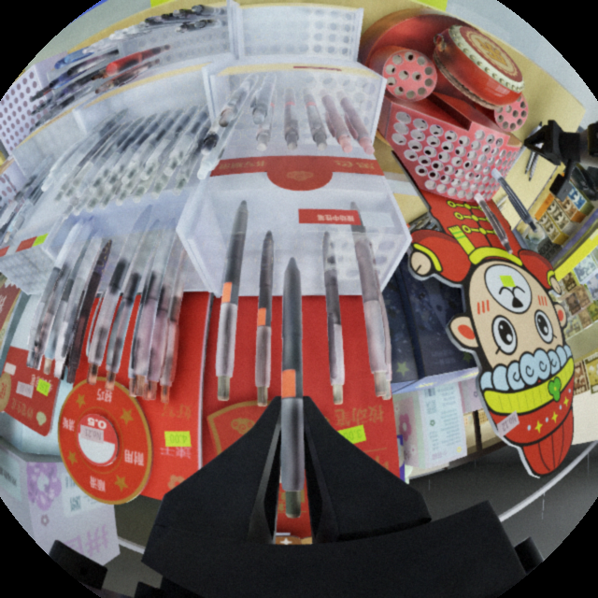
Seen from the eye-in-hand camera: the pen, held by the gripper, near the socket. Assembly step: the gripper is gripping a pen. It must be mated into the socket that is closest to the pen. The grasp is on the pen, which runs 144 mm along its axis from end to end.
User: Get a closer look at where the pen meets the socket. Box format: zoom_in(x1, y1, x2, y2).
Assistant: zoom_in(250, 230, 350, 330)
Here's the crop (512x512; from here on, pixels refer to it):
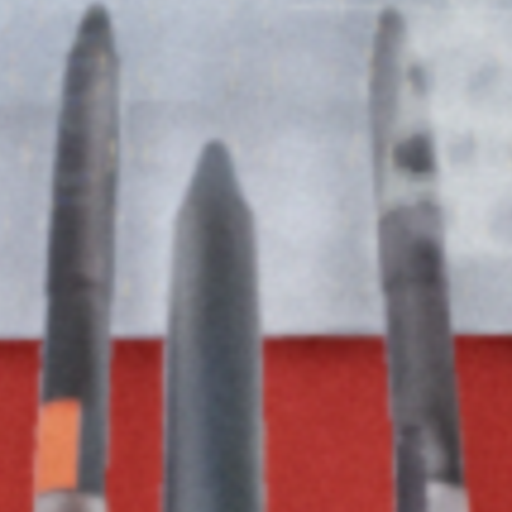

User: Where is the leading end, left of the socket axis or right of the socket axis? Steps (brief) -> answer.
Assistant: Leading end at (214, 146), socket at (190, 74)
Gap along the axis ≈ 9.1 mm
Pushed straight in, it lands at (213, 92)
Its miss has a component of 23.3 px right
Scale that way ≈ 7.68 px/mm
Offset = 23.3 / 7.68 = 3.0 mm
Answer: Right

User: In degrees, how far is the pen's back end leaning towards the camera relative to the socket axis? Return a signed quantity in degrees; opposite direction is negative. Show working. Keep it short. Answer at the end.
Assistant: If it were straight, the pen would be seen about 51° from end-on
It's seen about 44° from end-on
Its back end leans 51 - 44 = 7° closer to the camera, so its leading end points farther from the camera
Answer: 7

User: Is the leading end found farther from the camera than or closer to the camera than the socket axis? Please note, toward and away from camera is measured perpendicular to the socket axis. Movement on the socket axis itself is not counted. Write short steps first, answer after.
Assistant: Leading end at (214, 146), socket at (190, 74)
Gap along the axis ≈ 9.1 mm
Pushed straight in, it lands at (213, 92)
Its miss has a component of 18.4 px farther from the camera
Scale that way ≈ 5.09 px/mm
Offset = 18.4 / 5.09 = 3.6 mm
Answer: Farther

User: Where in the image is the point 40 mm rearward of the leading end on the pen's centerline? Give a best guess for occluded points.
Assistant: (213, 407)

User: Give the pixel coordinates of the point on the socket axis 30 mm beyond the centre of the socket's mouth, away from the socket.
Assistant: (191, 267)

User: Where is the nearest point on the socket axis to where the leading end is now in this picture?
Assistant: (190, 128)

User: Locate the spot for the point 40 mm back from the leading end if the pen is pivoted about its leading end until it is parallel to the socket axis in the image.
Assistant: (220, 429)

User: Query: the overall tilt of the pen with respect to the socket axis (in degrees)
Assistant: 7 degrees
